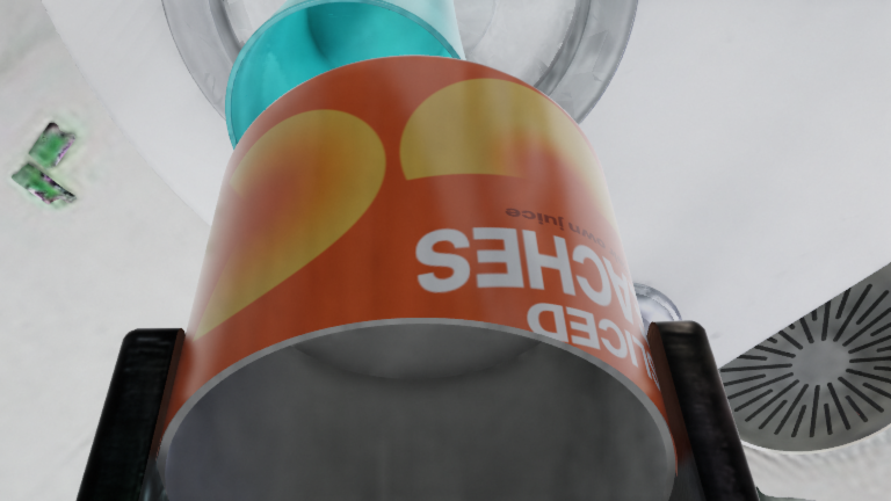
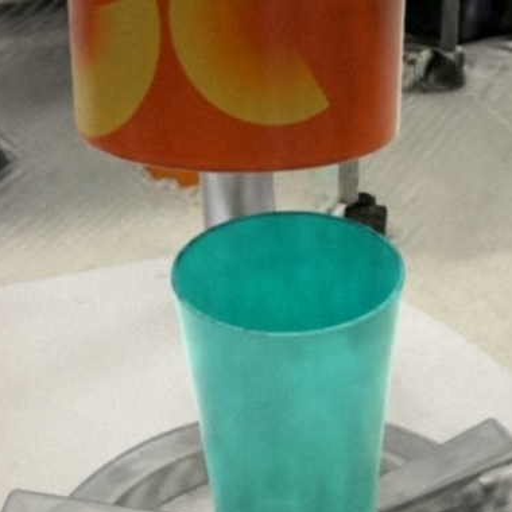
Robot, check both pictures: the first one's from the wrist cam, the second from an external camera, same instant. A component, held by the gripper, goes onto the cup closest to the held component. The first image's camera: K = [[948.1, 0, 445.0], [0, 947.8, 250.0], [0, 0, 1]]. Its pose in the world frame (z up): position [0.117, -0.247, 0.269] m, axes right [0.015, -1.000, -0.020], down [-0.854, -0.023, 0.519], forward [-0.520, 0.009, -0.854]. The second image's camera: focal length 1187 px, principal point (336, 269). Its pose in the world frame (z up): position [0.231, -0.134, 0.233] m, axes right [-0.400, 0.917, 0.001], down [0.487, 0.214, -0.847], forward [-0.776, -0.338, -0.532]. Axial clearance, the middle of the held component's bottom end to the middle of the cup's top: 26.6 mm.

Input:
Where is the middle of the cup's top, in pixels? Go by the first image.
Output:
(352, 122)
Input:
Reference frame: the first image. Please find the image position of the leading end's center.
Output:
(415, 220)
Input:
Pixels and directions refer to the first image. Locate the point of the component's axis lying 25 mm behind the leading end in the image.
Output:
(416, 326)
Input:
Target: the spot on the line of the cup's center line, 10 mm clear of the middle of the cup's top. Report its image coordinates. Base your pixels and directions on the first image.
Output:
(346, 145)
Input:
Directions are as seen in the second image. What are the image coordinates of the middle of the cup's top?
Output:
(288, 267)
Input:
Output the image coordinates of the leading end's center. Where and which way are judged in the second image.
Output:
(239, 128)
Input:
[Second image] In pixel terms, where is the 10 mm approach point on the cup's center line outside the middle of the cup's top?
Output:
(287, 225)
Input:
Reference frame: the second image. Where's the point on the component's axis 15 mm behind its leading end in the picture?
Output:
(238, 55)
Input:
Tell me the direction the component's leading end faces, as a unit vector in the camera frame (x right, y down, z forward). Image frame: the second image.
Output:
[-0.02, 0.93, 0.37]
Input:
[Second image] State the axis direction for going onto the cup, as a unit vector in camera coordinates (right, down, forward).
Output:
[0.00, 0.85, 0.53]
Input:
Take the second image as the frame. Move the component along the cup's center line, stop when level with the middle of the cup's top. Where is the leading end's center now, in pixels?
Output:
(244, 240)
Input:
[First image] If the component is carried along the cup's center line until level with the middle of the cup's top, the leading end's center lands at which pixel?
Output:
(421, 153)
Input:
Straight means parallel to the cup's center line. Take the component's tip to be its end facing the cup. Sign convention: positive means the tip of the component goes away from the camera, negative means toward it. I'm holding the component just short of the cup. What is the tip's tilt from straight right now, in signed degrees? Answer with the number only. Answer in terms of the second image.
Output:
-10
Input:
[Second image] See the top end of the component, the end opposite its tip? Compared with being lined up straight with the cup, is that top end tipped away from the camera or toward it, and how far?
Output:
Away from the camera, 10 degrees.
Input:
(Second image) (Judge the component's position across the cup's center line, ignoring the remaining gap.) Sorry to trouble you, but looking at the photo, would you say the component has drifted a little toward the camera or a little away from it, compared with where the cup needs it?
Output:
away
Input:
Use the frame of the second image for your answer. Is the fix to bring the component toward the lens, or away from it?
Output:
Toward the lens, 11.5 mm.
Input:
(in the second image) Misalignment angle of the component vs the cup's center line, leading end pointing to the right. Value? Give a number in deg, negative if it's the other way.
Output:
-2
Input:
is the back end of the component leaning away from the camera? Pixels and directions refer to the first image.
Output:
yes
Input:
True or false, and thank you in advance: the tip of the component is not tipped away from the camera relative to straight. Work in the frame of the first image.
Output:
True
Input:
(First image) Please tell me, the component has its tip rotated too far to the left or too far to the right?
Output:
Too far to the left.
